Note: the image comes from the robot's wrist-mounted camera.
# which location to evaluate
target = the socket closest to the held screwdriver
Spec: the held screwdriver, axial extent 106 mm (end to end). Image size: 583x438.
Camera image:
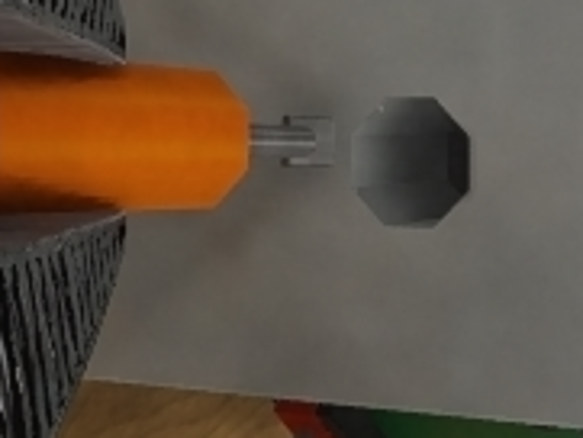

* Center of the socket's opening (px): (409, 162)
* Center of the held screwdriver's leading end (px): (330, 142)
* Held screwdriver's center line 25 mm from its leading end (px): (239, 140)
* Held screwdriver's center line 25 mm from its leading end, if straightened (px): (249, 144)
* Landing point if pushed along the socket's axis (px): (345, 142)

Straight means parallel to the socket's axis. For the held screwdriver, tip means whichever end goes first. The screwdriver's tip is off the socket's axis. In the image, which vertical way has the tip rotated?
Down

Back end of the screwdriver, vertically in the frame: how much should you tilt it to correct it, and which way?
1.7°, down

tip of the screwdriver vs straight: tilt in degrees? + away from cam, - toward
-4.0°

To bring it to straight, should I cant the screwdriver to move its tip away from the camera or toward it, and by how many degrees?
Tip away from the camera, 4.0°

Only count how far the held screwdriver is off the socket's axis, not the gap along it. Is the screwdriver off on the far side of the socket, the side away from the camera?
Yes
